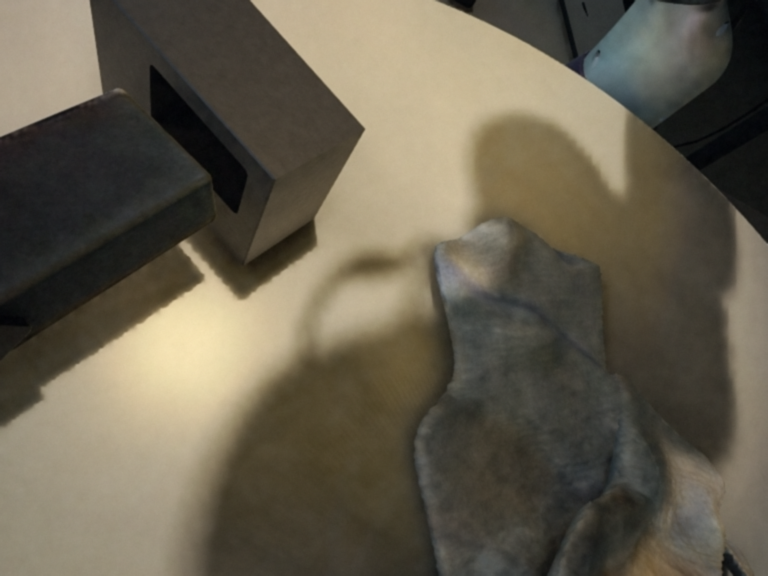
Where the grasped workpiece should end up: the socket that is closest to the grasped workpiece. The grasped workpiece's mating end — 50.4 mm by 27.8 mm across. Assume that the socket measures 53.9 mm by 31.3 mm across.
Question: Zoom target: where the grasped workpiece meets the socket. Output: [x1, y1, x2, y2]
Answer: [0, 30, 360, 390]
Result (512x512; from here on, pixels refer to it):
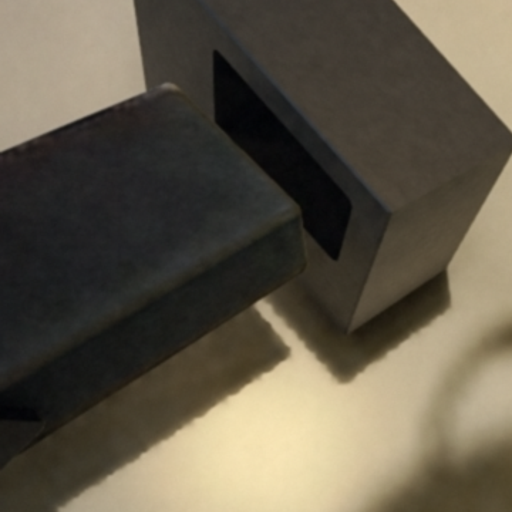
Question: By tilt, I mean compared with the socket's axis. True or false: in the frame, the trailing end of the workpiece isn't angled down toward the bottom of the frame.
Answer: False
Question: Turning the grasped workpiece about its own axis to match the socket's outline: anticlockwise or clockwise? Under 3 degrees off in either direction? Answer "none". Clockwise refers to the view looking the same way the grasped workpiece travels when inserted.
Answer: Clockwise
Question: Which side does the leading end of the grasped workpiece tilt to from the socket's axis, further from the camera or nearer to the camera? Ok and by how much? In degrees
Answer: Nearer, 4.2 degrees
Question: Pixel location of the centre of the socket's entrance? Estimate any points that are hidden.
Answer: (279, 162)
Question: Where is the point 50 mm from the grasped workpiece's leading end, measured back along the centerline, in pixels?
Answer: (56, 277)
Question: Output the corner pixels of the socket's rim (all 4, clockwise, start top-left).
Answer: (212, 44), (354, 202), (336, 264), (214, 128)
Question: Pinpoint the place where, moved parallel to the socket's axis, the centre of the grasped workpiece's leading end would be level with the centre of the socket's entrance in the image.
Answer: (279, 162)
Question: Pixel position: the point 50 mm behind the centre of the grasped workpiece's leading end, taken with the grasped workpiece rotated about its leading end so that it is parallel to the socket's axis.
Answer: (48, 266)
